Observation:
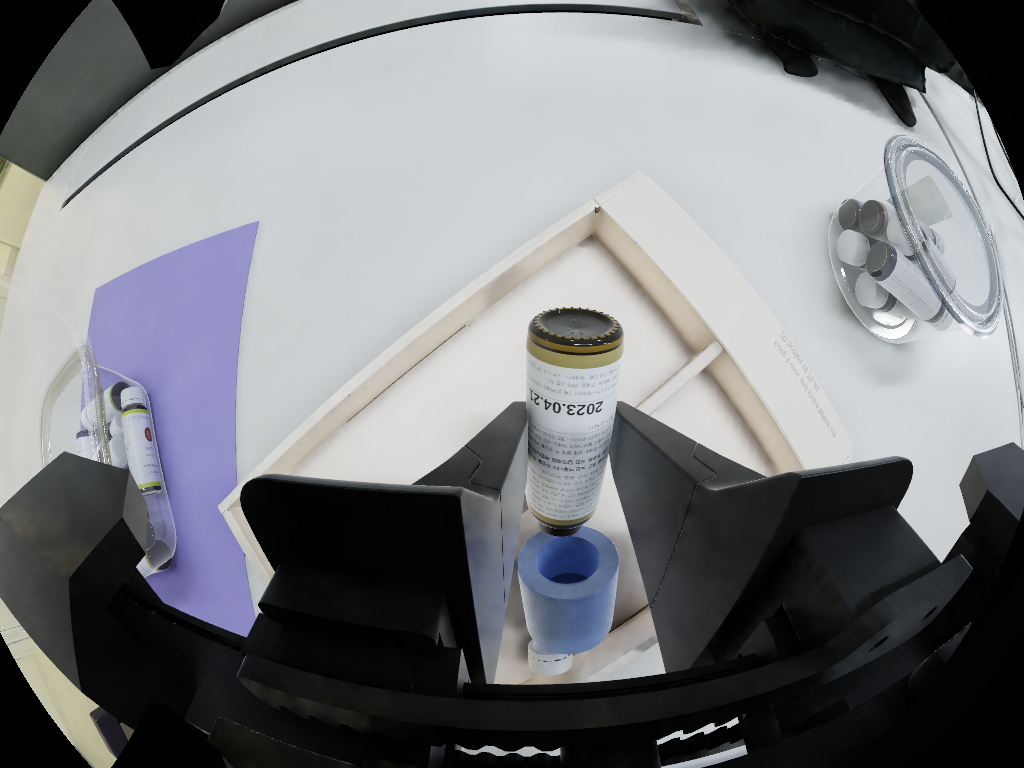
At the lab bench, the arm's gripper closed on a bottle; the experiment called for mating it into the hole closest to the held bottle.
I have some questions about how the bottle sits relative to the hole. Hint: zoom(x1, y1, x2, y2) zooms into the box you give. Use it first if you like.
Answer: zoom(410, 220, 800, 610)
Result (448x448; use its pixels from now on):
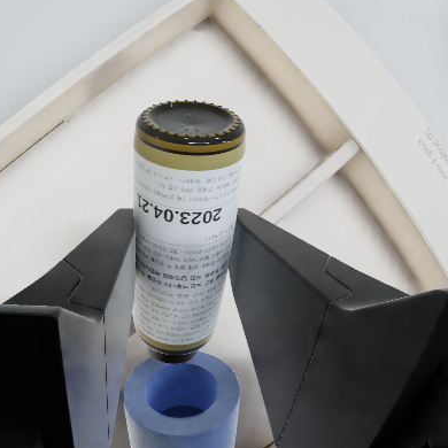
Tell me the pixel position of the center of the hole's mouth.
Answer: x=181, y=389
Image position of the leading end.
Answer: x=172, y=342
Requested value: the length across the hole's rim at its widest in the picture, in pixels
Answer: 74 px
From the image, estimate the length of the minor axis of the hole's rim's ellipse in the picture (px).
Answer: 54 px
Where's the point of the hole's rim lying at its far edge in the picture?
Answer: x=180, y=363
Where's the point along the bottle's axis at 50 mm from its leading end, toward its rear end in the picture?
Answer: x=185, y=198
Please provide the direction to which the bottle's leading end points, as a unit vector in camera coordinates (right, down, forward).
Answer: [0.02, 0.86, 0.52]
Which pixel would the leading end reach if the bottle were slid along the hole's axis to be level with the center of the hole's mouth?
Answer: x=175, y=394
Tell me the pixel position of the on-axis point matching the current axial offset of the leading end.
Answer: x=179, y=336
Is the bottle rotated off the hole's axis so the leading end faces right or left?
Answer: Left
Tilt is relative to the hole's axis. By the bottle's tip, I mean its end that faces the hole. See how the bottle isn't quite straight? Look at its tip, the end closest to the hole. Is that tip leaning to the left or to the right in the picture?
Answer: Left
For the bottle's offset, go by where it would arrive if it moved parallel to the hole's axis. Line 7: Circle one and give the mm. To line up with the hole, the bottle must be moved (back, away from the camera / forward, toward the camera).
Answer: Back, away from the camera, 2 mm
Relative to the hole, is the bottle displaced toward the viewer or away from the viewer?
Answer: Toward the viewer
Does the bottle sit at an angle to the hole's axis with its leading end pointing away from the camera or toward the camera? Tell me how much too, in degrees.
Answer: Away, 8°
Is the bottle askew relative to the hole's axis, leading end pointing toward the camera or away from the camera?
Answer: Away
